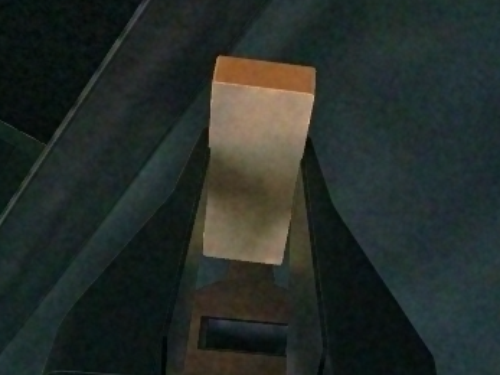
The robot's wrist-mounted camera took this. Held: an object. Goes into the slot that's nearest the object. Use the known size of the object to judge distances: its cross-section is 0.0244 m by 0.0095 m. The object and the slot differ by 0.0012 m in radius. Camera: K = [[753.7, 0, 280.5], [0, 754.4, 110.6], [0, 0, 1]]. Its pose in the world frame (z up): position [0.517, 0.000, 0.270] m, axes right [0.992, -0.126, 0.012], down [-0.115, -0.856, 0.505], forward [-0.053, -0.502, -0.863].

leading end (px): (243, 247)
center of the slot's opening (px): (248, 336)
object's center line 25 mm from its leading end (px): (249, 199)
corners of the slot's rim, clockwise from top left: (208, 318), (290, 326), (290, 354), (205, 347)
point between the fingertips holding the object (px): (258, 149)
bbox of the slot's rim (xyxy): [205, 318, 290, 354]
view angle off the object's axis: 33.2°
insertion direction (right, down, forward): [-0.13, 0.86, 0.50]
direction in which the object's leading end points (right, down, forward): [-0.10, 0.68, 0.72]
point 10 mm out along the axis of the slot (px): (252, 313)
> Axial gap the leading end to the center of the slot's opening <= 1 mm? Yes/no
no
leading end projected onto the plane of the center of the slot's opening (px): (234, 311)
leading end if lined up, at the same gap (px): (258, 271)
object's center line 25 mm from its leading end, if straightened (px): (252, 182)
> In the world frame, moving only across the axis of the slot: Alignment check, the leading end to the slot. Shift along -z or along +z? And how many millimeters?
10.2 mm +z
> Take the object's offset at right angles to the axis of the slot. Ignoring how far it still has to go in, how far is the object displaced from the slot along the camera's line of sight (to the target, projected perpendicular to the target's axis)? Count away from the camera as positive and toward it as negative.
+9.8 mm
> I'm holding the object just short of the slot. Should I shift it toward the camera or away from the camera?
I should shift it toward the camera.
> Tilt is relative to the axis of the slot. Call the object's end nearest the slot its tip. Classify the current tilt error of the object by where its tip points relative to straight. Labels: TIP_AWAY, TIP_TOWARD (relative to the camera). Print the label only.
TIP_AWAY
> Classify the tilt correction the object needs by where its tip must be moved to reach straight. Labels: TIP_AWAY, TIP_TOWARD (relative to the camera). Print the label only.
TIP_TOWARD
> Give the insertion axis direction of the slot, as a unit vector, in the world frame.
[-0.25, -0.97, 0.00]
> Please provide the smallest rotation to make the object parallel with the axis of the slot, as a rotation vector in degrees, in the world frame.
[-16, 4, -1]
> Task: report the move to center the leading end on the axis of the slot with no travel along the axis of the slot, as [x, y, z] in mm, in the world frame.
[4.7, -1.2, 10.2]
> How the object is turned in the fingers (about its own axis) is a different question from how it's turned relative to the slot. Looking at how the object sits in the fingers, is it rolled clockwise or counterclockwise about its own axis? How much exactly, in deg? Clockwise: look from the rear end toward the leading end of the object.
2.5° clockwise
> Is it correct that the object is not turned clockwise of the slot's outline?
No
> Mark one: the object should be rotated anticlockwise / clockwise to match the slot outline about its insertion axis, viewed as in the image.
anticlockwise
